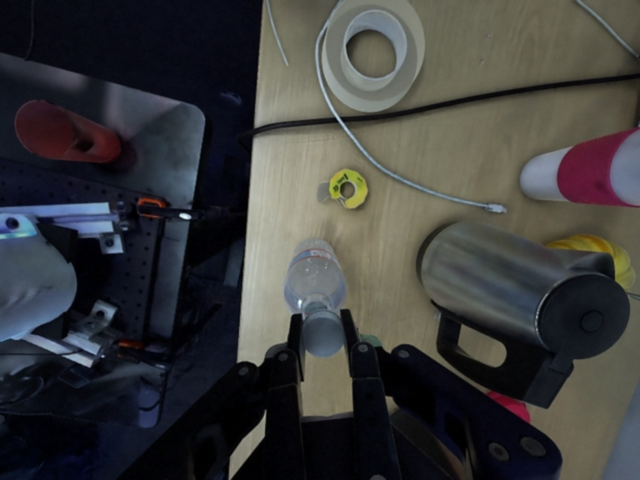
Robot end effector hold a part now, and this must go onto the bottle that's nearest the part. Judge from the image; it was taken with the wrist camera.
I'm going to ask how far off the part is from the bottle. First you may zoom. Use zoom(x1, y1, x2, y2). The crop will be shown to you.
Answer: zoom(260, 260, 360, 360)
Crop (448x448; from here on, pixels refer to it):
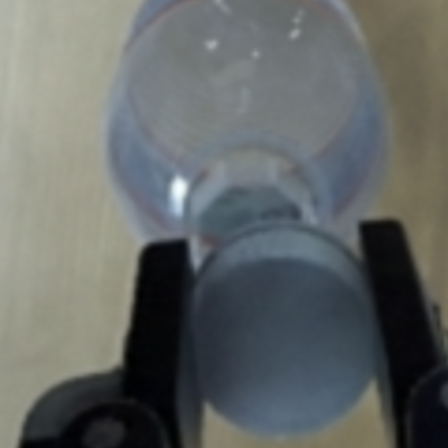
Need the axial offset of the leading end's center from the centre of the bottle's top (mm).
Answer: 26.0
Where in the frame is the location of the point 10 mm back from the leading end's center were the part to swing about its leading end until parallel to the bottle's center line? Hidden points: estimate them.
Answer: (284, 347)
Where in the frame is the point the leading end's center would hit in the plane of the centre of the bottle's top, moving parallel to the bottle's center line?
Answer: (274, 231)
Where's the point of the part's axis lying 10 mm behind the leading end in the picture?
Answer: (282, 341)
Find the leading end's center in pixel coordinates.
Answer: (281, 310)
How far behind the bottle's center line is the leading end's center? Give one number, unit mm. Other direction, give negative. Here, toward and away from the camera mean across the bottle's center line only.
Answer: -0.6
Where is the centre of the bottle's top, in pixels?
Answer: (251, 236)
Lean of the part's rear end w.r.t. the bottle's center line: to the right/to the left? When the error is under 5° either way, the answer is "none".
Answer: none
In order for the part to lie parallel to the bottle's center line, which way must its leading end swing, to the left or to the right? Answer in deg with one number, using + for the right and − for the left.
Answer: -1
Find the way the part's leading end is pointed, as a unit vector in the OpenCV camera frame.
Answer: [-0.01, -0.07, 1.00]
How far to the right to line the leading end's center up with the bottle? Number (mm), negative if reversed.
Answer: -4.1
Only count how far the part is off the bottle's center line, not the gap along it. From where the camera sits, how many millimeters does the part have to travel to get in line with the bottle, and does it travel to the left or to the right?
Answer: 4.1 mm, to the left
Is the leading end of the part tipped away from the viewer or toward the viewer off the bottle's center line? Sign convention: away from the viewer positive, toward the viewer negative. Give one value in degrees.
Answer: 6
